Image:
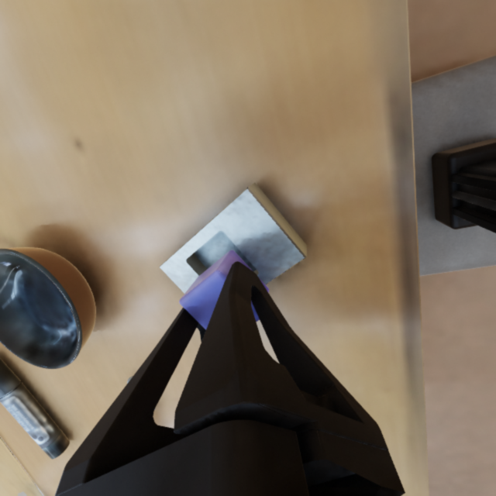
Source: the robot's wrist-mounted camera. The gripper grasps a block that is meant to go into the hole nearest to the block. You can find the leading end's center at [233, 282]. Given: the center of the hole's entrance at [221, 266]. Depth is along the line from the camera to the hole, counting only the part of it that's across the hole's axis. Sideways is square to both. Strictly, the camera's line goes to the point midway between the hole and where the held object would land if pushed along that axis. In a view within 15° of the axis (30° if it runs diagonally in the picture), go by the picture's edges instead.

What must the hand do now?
Shift the block 10.1 mm left and 2.6 mm towards the camera. Then slide it straight in.
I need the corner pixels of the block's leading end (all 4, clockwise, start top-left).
[197, 277], [232, 247], [270, 288], [233, 314]
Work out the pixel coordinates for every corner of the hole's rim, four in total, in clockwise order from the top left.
[184, 260], [221, 229], [260, 273], [221, 300]
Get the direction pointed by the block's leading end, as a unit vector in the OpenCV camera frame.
[0.19, -0.35, 0.92]
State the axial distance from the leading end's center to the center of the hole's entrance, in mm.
3.7 mm
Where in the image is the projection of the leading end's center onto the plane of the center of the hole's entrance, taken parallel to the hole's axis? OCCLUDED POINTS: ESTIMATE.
[234, 279]
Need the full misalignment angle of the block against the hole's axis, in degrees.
1.0 degrees
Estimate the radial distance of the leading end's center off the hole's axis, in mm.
10.5 mm
